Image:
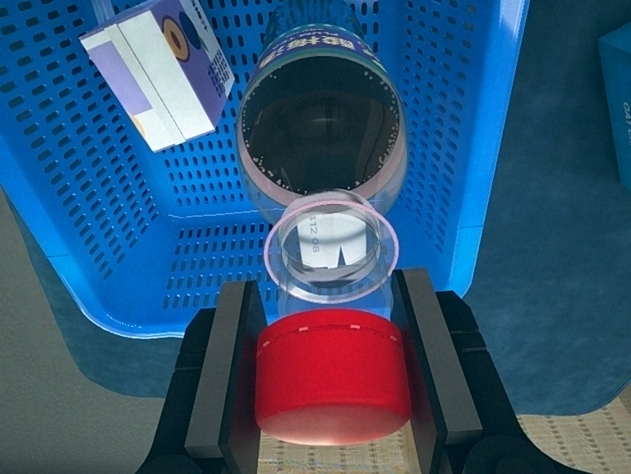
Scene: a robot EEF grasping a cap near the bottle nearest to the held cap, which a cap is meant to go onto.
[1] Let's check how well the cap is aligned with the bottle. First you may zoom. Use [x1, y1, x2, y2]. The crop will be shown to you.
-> [250, 220, 490, 460]
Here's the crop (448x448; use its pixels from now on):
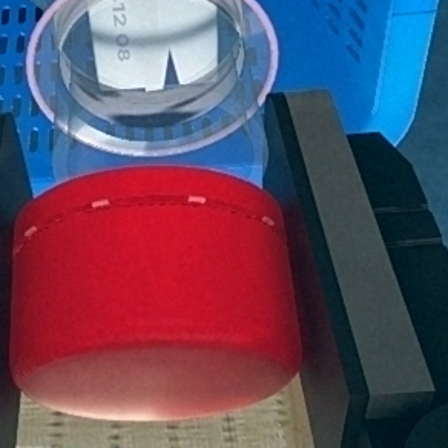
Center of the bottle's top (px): [160, 164]
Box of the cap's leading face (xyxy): [15, 164, 281, 281]
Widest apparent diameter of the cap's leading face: 267 px
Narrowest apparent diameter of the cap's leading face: 117 px
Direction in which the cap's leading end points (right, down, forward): [-0.03, -0.78, 0.63]
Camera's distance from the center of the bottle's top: 9.1 cm
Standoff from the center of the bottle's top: 0.48 cm
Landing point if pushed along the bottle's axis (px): [146, 197]
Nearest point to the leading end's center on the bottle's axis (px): [163, 197]
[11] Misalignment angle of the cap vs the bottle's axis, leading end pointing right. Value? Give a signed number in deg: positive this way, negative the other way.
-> 0.8
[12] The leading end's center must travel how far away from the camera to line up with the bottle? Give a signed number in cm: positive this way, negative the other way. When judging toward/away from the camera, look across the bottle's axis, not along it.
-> -0.57
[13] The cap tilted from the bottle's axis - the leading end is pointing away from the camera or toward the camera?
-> Toward
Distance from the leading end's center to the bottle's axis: 0.60 cm
